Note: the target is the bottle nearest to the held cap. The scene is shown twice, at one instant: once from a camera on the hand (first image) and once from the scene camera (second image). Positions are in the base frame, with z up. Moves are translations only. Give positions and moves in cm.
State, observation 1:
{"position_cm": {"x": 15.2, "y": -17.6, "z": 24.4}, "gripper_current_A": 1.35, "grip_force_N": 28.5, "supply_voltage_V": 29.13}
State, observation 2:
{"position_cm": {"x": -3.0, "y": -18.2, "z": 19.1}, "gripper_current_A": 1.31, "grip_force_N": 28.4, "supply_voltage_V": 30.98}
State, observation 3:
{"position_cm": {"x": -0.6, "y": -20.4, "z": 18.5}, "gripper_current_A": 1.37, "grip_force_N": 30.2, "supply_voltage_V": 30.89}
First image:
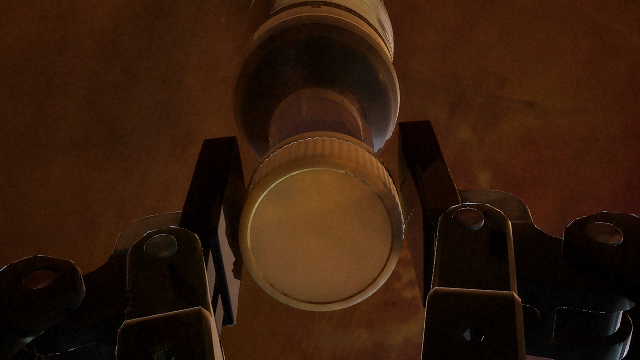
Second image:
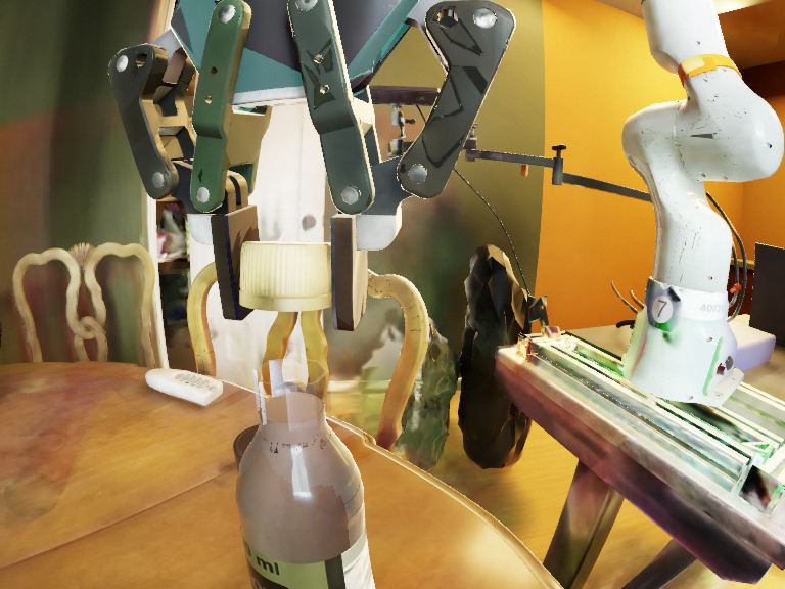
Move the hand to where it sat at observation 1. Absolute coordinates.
{"x": 15.2, "y": -17.6, "z": 24.4}
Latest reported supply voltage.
30.89 V
